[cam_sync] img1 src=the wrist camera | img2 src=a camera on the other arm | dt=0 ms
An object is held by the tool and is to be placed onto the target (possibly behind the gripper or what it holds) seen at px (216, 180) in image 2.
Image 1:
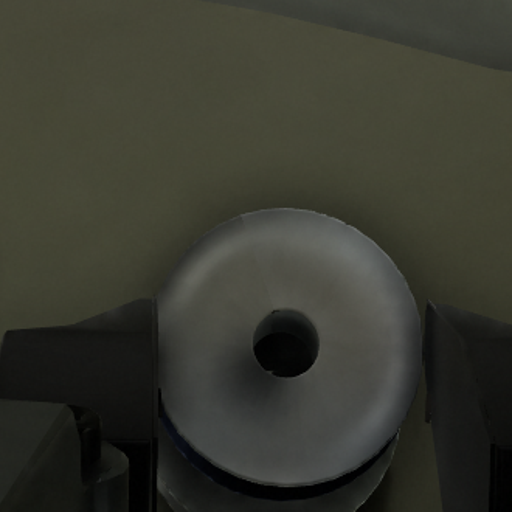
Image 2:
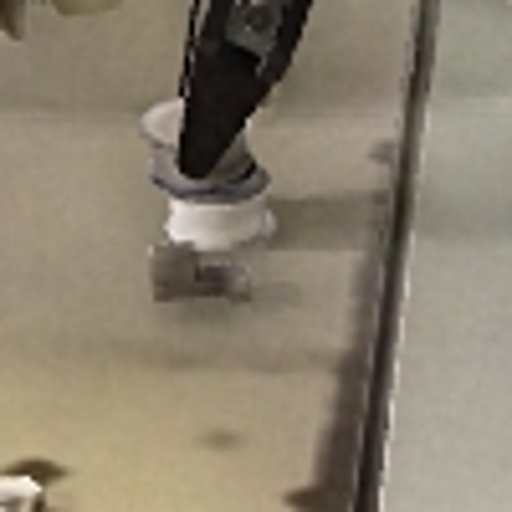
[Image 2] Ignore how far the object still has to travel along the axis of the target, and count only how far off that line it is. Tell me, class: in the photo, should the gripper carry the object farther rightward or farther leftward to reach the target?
It should carry it farther rightward.
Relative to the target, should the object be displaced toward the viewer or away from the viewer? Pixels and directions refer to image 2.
Toward the viewer
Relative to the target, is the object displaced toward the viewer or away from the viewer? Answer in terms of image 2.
Away from the viewer
